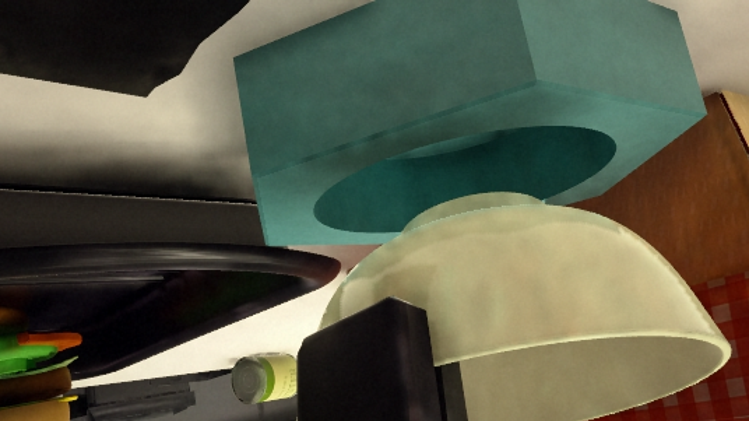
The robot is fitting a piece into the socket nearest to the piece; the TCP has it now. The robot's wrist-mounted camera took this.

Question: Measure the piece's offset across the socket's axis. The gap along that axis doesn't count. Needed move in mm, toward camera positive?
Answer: -23 mm
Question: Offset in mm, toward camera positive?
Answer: 23 mm
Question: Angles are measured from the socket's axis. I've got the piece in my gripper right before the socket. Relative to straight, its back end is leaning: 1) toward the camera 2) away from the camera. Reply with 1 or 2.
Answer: 1
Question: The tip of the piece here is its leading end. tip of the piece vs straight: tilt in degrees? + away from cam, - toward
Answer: +13°
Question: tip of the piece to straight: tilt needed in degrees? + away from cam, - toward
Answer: -13°
